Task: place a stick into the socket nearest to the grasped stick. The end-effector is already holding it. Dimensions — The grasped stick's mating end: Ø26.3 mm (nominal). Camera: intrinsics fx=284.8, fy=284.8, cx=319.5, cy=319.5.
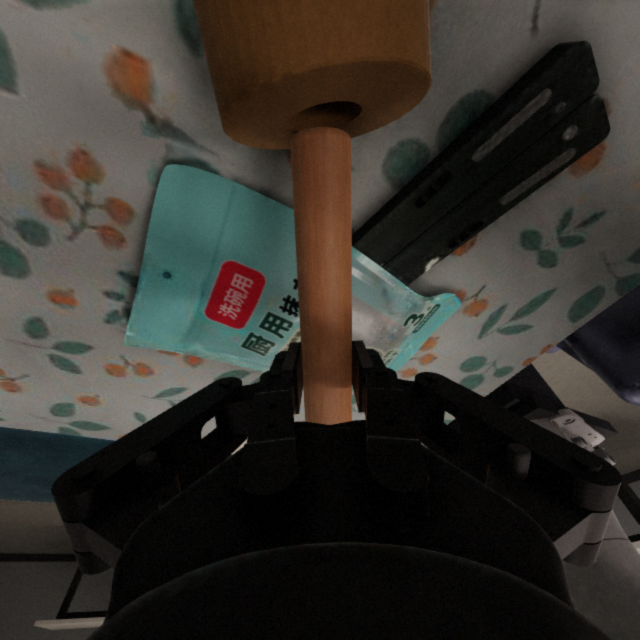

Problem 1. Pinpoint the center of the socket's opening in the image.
(324, 118)
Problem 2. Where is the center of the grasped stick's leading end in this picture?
(320, 135)
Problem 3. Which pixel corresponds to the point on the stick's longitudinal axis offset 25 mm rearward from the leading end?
(322, 198)
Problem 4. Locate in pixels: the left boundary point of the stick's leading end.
(291, 137)
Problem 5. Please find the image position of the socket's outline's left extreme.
(288, 126)
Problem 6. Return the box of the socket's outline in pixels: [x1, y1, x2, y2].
[287, 101, 361, 131]
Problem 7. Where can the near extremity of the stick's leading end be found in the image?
(318, 125)
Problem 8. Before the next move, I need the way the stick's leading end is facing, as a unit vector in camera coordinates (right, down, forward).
[-0.03, -0.95, -0.30]
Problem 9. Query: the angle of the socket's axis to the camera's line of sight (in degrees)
73
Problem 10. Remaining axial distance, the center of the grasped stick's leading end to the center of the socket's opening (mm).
2.9 mm
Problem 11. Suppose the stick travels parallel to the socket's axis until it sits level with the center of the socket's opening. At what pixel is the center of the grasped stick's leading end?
(319, 127)
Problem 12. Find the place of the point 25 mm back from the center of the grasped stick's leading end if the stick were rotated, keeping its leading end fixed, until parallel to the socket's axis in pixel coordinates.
(329, 197)
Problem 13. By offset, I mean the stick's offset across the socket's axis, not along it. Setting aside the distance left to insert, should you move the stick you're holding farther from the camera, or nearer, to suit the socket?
Nearer
